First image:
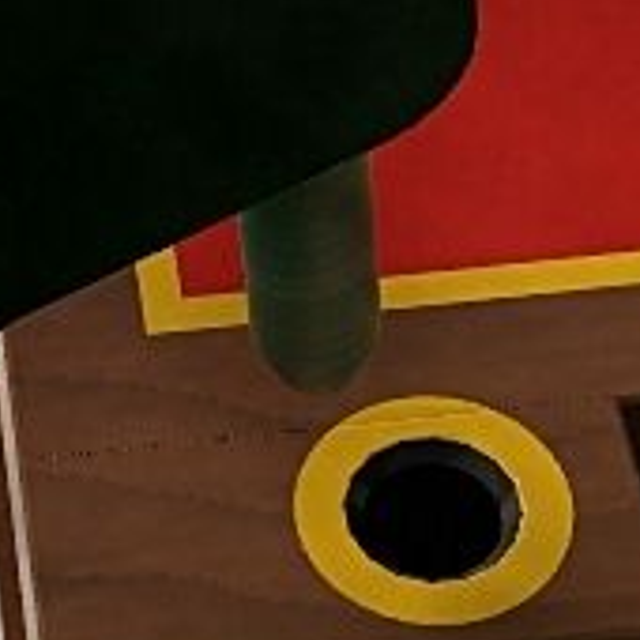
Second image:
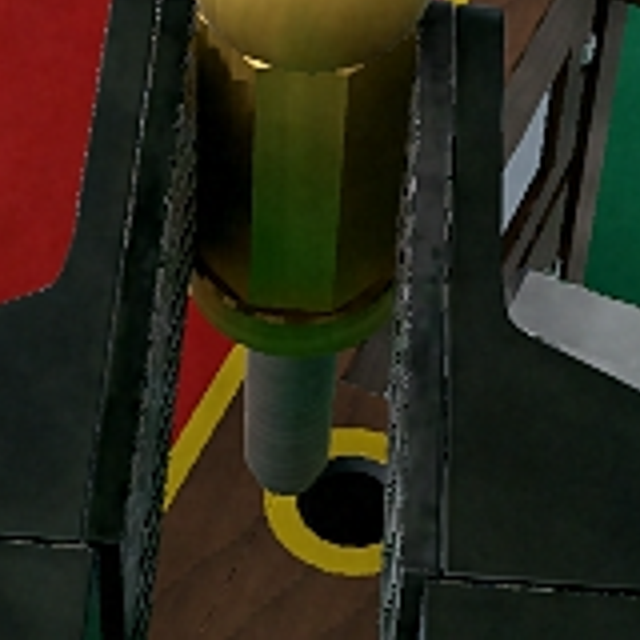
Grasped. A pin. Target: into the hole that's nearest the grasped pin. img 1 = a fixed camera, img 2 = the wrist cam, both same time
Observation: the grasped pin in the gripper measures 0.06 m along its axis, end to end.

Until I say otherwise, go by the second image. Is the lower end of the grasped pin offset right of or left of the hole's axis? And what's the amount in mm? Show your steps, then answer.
Leading end at (285, 472), hole at (352, 499)
Gap along the axis ≈ 7.4 mm
Pushed straight in, it lands at (282, 534)
Its miss has a component of 67.6 px left
Scale that way ≈ 13.71 px/mm
Offset = 67.6 / 13.71 = 4.9 mm
So: Left, 4.9 mm
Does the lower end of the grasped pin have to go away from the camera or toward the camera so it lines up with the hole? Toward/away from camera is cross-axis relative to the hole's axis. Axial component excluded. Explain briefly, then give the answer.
The second image: leading end at (285, 472), hole at (352, 499)
The first image: leading end at (318, 361), hole at (433, 507)
Let g be the gap along the axis, d the offset away from the second image's camera, and s the offset to the right in the second image
s ≈ -4.9 mm
In the second image it looks 1.5 mm out along the axis: 0.59 g + 0.81 d + 0.02 s = 1.5
In the first image it looks -5.6 mm across the axis (right is positive): 0.83 d + 0.56 s = -5.6
Solving: g = 7.4 mm, d = -3.4 mm
So: Away
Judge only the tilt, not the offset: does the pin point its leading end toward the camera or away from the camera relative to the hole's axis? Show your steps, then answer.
If it were straight, the pin would be seen about 37° from end-on
It's seen about 32° from end-on
Its rear end leans 37 - 32 = 5° toward the camera, so its leading end points away from the camera
So: Away
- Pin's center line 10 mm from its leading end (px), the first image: (307, 226)
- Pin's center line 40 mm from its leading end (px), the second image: (304, 103)
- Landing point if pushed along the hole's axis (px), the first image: (315, 461)
